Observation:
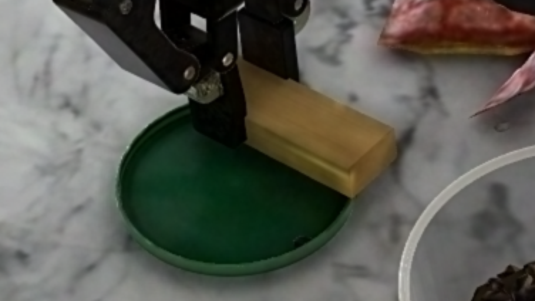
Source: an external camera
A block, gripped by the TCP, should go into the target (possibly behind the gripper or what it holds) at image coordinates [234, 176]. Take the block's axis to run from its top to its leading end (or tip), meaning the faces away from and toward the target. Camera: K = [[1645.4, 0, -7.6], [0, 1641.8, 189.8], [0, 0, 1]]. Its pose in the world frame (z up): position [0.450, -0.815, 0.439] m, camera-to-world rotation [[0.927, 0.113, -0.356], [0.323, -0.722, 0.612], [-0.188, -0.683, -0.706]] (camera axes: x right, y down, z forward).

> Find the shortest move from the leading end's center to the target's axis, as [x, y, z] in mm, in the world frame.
[-16.7, -20.0, 0.0]

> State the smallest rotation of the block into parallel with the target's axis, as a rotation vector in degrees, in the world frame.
[1, 2, 0]

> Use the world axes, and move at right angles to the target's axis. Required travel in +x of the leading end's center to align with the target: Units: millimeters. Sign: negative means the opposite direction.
-16.7

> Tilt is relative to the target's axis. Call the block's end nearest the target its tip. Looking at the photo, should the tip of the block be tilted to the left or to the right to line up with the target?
To the left.

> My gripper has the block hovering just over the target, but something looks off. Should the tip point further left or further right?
Further left.

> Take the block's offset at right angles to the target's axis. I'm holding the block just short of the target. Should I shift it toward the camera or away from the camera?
I should shift it toward the camera.

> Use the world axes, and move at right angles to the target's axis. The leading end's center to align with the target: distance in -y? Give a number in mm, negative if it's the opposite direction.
20.0

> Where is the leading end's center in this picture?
(291, 136)

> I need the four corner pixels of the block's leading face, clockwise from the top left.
(191, 116), (235, 79), (397, 157), (352, 199)

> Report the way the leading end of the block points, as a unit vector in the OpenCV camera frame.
[0.22, 0.70, 0.68]

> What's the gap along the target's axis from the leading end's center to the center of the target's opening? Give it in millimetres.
2.8 mm

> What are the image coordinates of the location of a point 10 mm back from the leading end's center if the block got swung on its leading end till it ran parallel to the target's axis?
(289, 116)

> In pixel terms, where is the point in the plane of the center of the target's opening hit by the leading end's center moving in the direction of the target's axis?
(291, 141)
